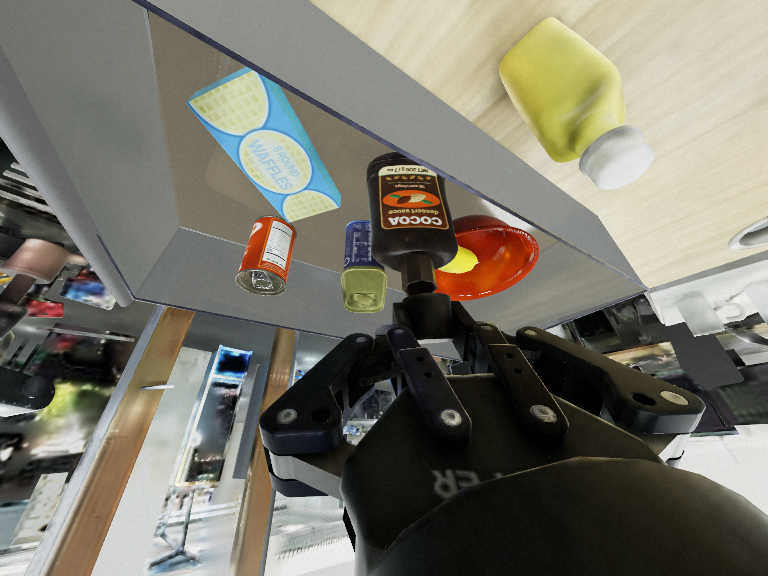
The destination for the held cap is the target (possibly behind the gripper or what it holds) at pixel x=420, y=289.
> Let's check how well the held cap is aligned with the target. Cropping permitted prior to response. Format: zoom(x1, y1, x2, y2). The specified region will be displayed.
zoom(350, 180, 500, 330)
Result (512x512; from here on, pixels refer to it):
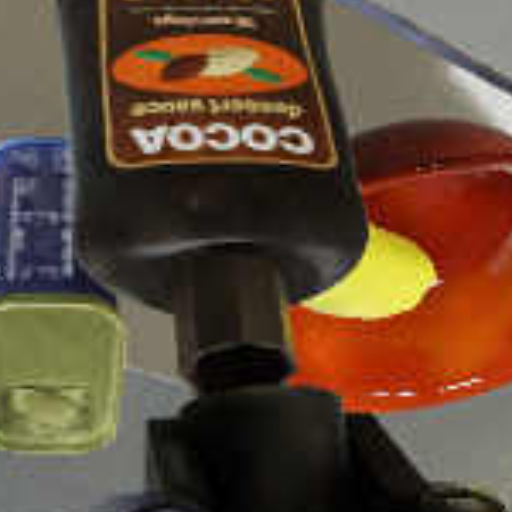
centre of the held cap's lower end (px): (258, 406)
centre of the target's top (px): (239, 373)
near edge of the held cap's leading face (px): (255, 384)
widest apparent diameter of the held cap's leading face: 164 px
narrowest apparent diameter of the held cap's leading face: 40 px
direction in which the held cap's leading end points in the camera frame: [-0.04, -0.96, 0.29]
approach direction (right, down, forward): [-0.03, -0.84, 0.54]
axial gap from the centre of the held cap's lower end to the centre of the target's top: 17.9 mm
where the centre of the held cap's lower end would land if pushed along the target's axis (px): (247, 327)

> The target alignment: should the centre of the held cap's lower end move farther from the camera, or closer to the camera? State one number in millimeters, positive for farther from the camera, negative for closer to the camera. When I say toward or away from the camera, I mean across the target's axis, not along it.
16.5

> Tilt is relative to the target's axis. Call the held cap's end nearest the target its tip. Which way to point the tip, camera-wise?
Away from the camera.

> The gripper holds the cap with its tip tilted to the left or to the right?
The tip is tilted to the right.

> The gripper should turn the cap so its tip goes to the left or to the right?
So the tip goes to the left.
